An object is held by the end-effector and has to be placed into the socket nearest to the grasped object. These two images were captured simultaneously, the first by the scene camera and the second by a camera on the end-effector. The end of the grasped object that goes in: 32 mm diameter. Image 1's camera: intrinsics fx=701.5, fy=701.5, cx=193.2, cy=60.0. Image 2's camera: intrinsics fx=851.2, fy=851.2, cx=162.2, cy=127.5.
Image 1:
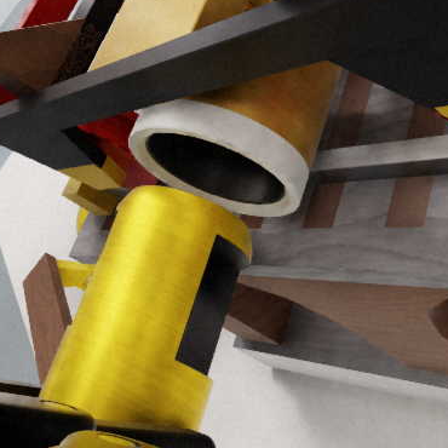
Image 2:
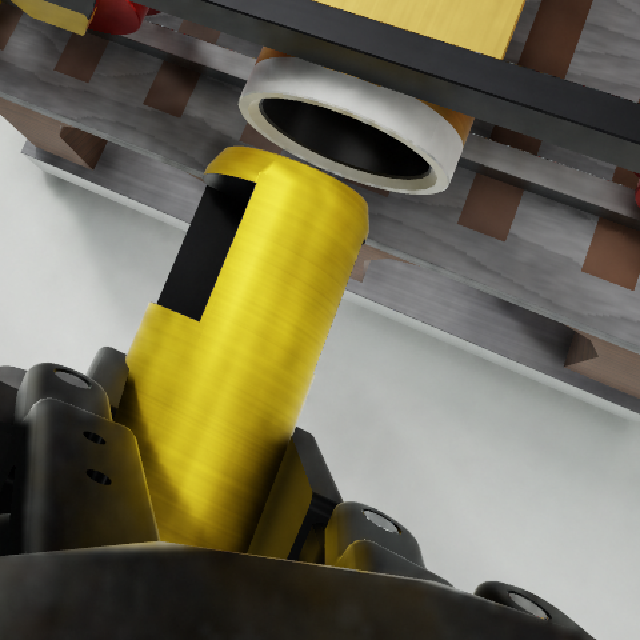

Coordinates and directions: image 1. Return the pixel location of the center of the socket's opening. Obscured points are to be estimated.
(211, 173)
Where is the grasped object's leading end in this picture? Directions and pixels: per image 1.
(190, 214)
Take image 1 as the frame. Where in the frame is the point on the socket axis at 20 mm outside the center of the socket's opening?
(180, 257)
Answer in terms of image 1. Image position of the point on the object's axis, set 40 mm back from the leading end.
(124, 398)
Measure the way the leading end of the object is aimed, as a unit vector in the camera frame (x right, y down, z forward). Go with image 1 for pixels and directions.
[0.33, -0.81, 0.48]
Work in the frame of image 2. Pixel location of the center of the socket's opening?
(339, 144)
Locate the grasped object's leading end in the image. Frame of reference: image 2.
(294, 178)
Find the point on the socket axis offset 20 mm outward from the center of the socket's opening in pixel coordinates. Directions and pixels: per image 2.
(298, 242)
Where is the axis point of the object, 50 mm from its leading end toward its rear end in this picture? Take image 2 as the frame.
(190, 437)
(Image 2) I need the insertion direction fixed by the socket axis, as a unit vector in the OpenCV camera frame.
[0.42, -0.89, 0.21]
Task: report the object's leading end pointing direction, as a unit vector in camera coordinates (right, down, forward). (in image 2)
[0.40, -0.89, 0.21]
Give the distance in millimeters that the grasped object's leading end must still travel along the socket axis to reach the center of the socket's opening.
9 mm
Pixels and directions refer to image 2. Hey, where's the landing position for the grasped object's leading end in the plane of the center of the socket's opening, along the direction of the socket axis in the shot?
(312, 137)
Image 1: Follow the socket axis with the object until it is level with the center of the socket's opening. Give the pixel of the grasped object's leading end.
(203, 179)
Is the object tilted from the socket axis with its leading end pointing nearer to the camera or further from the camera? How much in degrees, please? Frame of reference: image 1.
Further, 1°
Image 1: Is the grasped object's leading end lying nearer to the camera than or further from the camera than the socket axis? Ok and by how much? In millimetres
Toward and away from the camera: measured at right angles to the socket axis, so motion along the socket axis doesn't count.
Further, 6 mm
